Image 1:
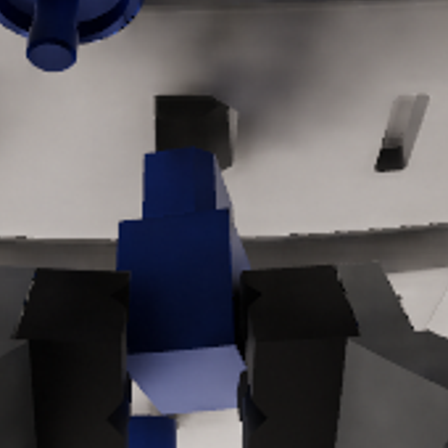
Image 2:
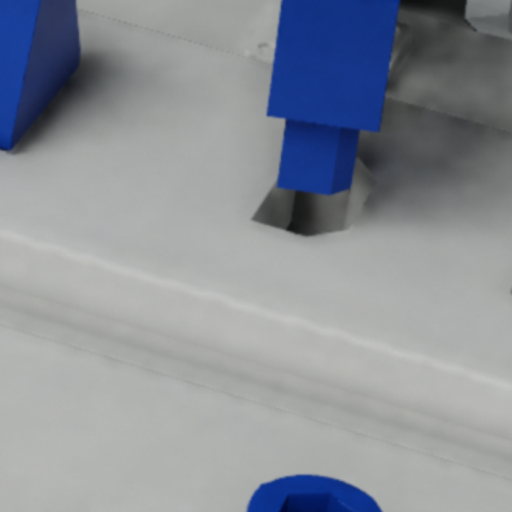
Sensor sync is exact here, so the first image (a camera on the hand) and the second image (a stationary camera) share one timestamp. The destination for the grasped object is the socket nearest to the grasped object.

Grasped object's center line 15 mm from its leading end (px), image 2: [335, 36]
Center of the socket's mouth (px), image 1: [192, 140]
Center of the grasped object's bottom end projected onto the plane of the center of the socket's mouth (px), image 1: [190, 147]
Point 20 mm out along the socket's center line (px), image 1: [196, 280]

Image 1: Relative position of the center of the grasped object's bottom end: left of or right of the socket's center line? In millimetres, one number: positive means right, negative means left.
-0.2

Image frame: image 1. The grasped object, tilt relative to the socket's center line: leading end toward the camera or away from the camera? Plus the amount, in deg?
Toward, 1°

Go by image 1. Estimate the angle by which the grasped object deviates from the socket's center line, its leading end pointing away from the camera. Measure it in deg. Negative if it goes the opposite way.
-1
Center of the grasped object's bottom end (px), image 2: [319, 152]
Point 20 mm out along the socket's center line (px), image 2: [342, 35]
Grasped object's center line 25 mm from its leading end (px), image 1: [194, 374]
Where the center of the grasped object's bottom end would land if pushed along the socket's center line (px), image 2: [312, 195]
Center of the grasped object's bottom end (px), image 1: [192, 185]
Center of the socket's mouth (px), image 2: [317, 189]

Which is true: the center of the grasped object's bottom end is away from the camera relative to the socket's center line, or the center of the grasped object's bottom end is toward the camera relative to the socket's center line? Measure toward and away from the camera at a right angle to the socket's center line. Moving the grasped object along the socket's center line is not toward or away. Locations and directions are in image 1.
Away

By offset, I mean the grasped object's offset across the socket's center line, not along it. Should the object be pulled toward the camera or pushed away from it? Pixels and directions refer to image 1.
pulled

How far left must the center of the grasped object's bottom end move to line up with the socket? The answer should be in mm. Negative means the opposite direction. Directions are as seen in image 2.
-0.5

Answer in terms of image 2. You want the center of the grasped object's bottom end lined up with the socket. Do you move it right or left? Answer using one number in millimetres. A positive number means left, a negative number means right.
-0.5
